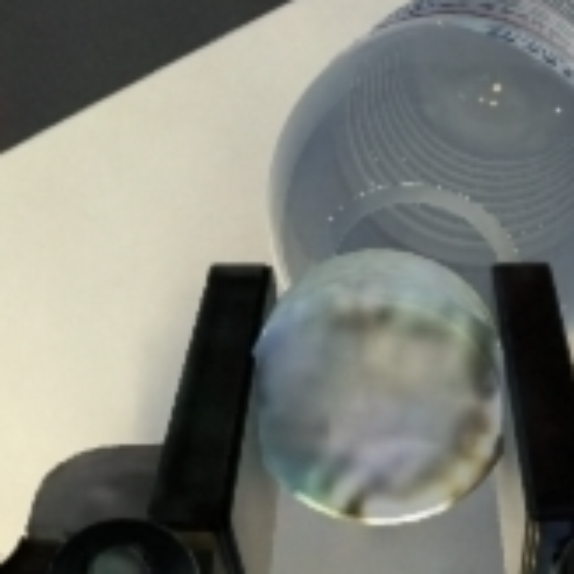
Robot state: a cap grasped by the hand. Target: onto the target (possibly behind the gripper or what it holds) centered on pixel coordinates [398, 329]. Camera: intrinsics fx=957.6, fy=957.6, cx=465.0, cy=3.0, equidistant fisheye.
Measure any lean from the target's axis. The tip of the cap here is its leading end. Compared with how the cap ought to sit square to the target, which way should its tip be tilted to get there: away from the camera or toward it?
Toward it

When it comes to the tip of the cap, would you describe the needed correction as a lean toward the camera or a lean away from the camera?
Toward

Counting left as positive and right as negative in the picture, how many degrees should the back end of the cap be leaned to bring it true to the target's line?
7°

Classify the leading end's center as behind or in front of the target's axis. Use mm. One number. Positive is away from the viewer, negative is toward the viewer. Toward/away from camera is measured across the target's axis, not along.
-2

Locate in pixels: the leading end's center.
[380, 365]

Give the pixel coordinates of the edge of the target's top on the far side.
[369, 403]

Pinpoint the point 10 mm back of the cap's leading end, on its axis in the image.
[379, 398]

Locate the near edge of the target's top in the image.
[430, 248]

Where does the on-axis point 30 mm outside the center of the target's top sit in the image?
[346, 463]

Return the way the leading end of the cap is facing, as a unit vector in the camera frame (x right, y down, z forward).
[-0.07, 0.02, 1.00]

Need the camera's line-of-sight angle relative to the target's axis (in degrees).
29 deg

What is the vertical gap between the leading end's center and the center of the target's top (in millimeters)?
13 mm

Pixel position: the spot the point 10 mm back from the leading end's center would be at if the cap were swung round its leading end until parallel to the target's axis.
[362, 410]

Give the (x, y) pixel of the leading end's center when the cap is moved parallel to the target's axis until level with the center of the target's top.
[400, 313]
